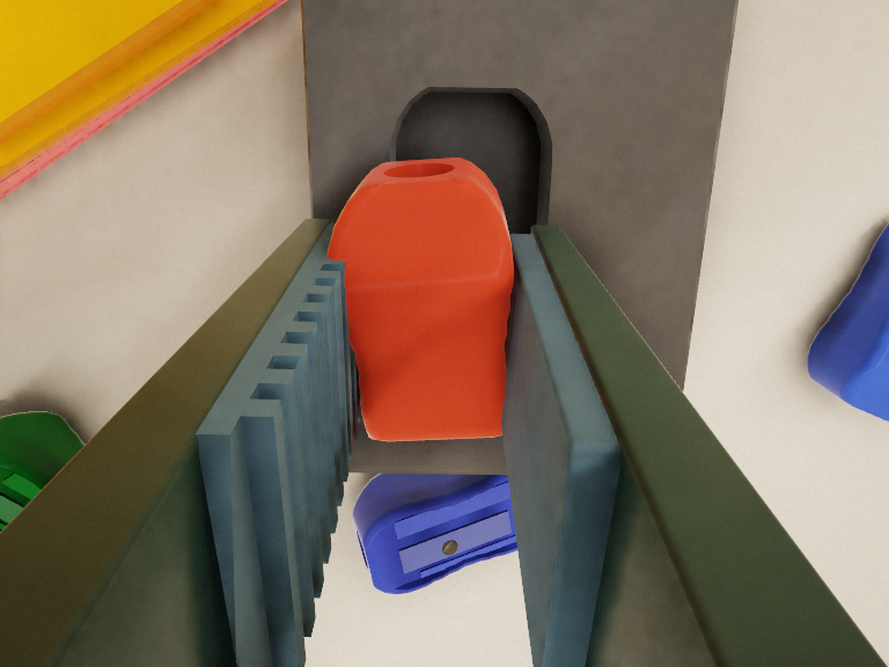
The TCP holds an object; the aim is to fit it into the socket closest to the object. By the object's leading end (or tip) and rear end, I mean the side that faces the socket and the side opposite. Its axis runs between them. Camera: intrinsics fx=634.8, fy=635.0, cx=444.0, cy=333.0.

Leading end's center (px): (433, 291)
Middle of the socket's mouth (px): (469, 229)
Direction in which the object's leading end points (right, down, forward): [0.03, -0.42, 0.91]
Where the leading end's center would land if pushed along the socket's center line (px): (434, 280)
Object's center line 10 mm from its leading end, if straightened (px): (431, 312)
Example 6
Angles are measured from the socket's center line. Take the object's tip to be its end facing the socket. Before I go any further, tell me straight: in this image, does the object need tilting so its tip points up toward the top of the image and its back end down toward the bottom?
No
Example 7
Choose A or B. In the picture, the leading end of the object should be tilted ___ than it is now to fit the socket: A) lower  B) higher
A
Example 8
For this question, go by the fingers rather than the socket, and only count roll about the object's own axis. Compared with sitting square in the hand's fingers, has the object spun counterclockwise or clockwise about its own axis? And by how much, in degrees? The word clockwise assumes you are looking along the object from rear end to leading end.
5.4 deg counterclockwise
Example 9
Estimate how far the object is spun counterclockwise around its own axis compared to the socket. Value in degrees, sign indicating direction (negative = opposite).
+4.6
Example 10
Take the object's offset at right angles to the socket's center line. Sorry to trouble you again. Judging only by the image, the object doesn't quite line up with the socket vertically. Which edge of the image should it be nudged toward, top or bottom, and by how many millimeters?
Top, 7 mm
